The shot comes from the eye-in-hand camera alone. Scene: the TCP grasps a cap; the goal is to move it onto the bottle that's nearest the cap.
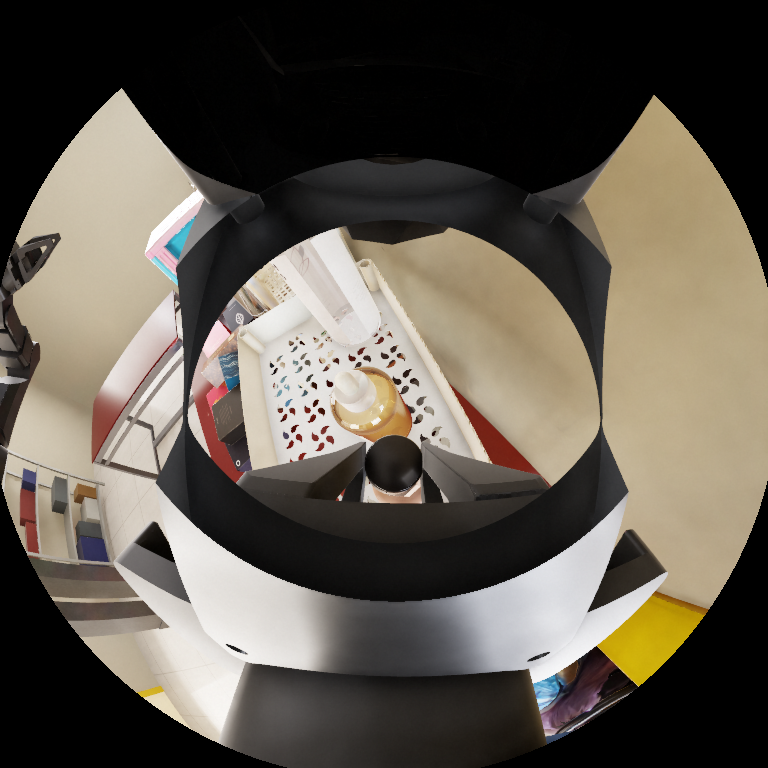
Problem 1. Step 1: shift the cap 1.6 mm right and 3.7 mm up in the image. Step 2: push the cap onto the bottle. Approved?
No. That move goes the wrong way. Tilt the cap's tail end 13 deg left, pivoting on its leading end. Move the cap 1.6 mm right and 3.7 mm down in the image. Then guide it straight on.
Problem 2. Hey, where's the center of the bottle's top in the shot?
(397, 476)
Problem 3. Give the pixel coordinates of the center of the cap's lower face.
(392, 468)
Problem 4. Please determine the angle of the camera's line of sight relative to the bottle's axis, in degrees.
13 deg
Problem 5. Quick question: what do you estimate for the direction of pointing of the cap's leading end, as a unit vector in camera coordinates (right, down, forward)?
[0.03, 0.41, 0.91]
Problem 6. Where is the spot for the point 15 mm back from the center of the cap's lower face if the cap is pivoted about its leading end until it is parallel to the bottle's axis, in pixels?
(384, 465)
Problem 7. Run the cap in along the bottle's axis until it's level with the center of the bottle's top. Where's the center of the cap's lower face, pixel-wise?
(393, 469)
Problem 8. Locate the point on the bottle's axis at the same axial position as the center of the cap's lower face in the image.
(395, 475)
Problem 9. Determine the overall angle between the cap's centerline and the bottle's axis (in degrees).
13 deg
